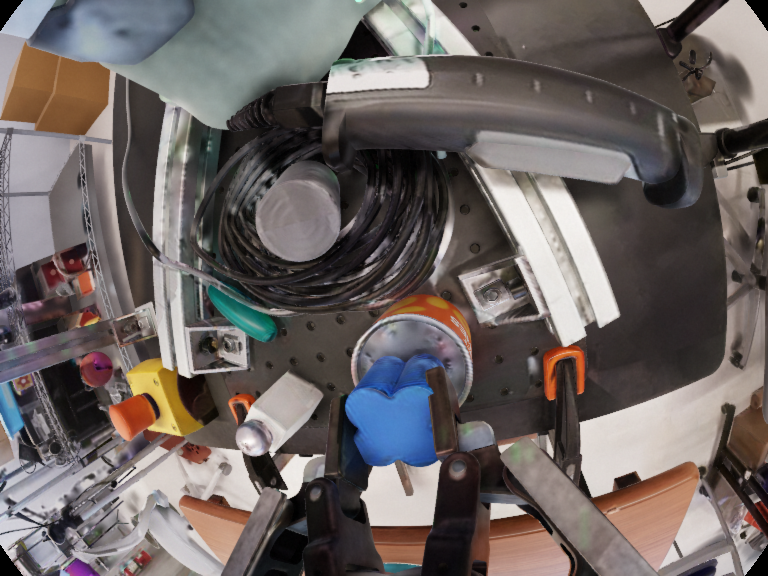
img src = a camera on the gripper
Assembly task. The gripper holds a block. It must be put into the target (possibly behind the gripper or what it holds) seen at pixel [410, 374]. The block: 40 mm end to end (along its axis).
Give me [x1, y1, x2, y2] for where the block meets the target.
[270, 270, 500, 500]
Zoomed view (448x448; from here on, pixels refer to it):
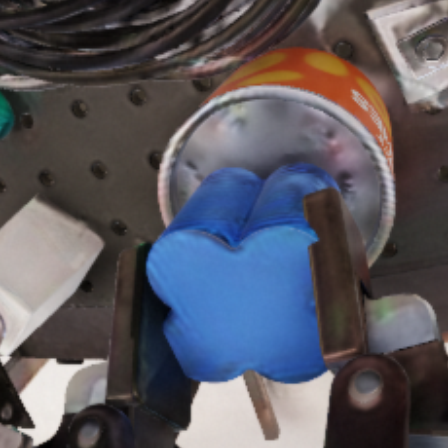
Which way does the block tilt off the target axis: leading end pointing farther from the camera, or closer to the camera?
Farther
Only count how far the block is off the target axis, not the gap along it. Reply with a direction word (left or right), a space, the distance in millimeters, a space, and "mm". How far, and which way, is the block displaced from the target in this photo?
right 2 mm
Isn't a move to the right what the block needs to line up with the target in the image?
No
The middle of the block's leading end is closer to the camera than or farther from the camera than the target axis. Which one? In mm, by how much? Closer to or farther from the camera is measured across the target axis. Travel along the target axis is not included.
3 mm farther
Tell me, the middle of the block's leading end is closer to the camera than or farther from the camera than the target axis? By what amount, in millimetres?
3 mm farther
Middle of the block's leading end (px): (270, 232)
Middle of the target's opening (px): (272, 203)
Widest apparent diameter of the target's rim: 214 px
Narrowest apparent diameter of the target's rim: 190 px
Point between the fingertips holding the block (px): (240, 239)
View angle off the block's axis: 25°
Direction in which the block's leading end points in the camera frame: [0.21, -0.09, 0.97]
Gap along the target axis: 9 mm
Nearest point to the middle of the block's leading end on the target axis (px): (267, 218)
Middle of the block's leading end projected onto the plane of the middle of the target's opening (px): (276, 216)
